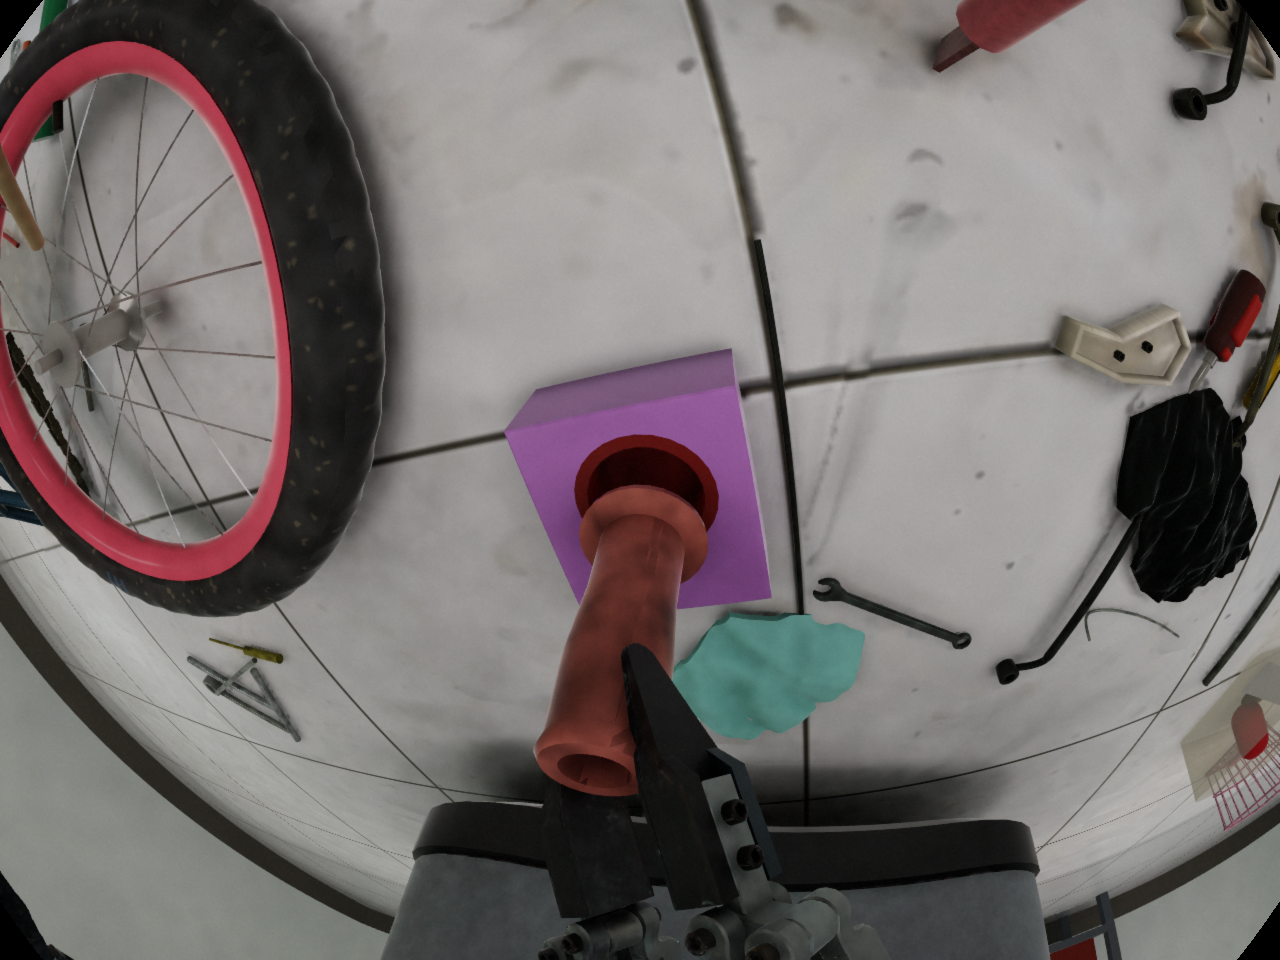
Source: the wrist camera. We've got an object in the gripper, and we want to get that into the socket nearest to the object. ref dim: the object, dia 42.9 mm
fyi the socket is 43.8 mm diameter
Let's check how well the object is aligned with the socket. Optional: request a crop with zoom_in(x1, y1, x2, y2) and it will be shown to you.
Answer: zoom_in(420, 400, 960, 940)
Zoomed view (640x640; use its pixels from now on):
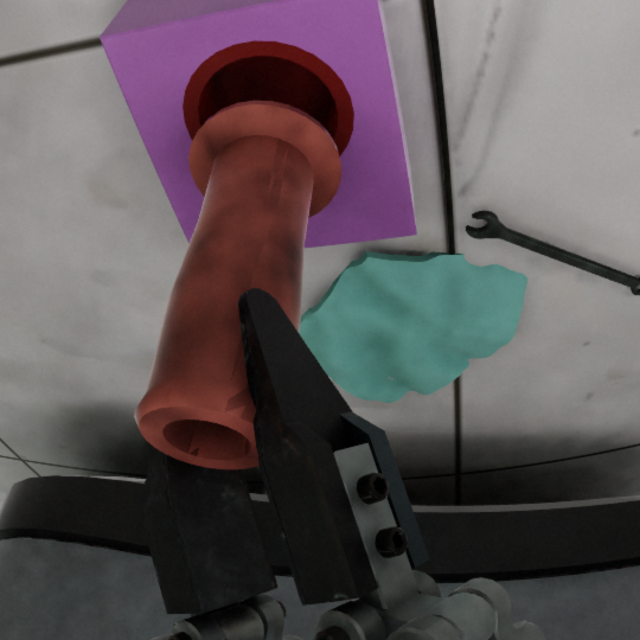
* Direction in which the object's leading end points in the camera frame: [0.13, -0.52, 0.84]

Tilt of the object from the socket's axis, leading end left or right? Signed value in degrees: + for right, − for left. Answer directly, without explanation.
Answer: 0

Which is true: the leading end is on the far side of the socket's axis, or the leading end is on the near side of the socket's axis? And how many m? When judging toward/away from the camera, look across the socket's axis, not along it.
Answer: 0.000 m
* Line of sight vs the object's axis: 39°
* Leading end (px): (265, 163)
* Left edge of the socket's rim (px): (198, 104)
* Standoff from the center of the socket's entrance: 0.022 m
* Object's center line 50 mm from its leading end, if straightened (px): (238, 300)
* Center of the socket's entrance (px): (267, 118)
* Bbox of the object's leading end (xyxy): [192, 99, 340, 217]
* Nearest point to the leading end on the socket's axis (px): (258, 161)
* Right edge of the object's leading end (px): (339, 178)
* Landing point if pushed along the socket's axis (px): (274, 119)
